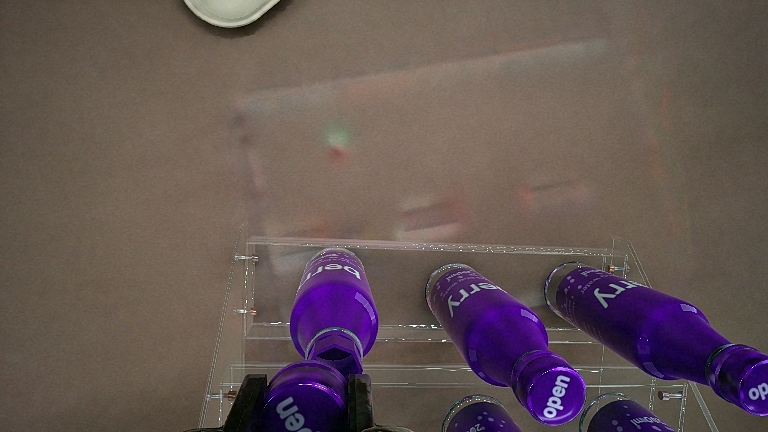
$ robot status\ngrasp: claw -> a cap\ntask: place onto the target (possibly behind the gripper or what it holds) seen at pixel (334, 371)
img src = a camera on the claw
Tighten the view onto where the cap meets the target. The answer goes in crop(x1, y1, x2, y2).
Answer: crop(250, 252, 430, 432)
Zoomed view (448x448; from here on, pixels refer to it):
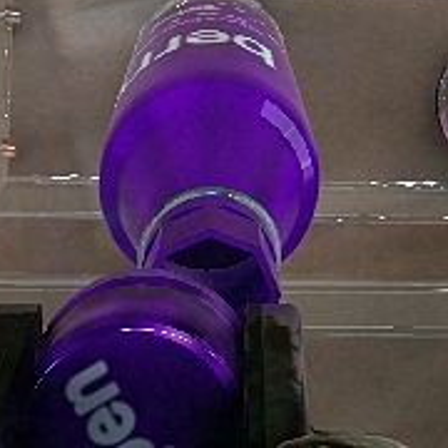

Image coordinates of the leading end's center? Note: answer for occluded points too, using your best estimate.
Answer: [144, 377]

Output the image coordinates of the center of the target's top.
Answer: [210, 298]

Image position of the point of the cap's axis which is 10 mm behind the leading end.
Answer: [137, 408]

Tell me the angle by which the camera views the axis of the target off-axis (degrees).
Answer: 23

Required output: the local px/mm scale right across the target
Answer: 5.9

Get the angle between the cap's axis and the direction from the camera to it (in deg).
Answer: 22

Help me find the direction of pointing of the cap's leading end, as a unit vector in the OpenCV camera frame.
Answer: [-0.07, -0.01, 1.00]

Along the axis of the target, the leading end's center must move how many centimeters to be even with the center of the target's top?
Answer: 4.16 cm

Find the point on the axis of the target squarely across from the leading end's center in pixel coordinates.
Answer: [210, 426]

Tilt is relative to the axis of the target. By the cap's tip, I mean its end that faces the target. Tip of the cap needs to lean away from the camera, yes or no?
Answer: No

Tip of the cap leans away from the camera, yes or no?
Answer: Yes

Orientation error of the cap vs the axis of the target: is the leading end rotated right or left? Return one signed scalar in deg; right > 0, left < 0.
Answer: +2

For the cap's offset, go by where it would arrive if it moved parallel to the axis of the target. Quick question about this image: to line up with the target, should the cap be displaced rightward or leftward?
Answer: It should be displaced rightward.

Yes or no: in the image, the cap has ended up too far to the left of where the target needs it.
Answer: Yes

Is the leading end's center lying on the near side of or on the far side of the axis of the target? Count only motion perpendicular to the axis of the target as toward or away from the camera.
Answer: Near side
